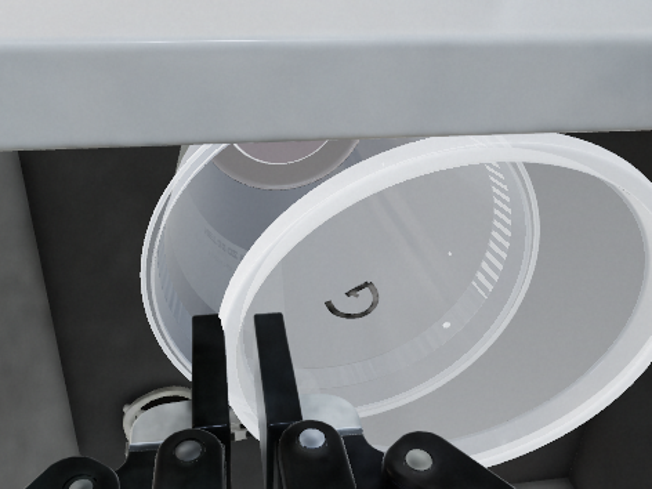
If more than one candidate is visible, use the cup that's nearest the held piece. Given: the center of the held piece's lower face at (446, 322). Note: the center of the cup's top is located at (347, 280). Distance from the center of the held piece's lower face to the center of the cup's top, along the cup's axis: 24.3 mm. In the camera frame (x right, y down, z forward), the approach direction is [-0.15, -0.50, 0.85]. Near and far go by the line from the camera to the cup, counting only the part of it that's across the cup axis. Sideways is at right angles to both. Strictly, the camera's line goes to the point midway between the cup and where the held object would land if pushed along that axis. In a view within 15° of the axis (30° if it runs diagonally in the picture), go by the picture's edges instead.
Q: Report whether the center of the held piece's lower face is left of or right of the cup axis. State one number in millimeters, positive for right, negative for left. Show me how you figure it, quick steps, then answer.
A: Leading end at (446, 322), cup at (347, 280)
Gap along the axis ≈ 24.3 mm
Pushed straight on, it lands at (417, 270)
Its miss has a component of 67.9 px right
Scale that way ≈ 3.48 px/mm
Offset = 67.9 / 3.48 = 19.5 mm
So: 19.5
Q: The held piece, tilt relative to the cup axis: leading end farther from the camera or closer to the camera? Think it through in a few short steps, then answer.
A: Leading end at (446, 322)
10 mm back along its center line: (458, 351)
If it were straight, that would be at (460, 348)
The difference has a component of 2.5 px farther from the camera
At about 2.89 px/mm, that's 2.5 / 2.89 = 0.9 mm
Its rear end leans asin(0.9 / 10) = 5° that way, so its leading end points closer to the camera
So: Closer
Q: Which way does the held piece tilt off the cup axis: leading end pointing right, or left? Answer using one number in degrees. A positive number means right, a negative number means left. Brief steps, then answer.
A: Leading end at (446, 322)
10 mm back along its center line: (458, 351)
If it were straight, that would be at (460, 348)
The difference has a component of 2.3 px left
At about 4.1 px/mm, that's 2.3 / 4.1 = 0.6 mm
Its rear end leans asin(0.6 / 10) = 3° that way, so its leading end points right
So: 3
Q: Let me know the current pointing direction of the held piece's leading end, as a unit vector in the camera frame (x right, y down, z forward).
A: [-0.13, -0.59, 0.80]
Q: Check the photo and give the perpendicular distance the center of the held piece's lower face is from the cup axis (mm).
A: 20.8 mm
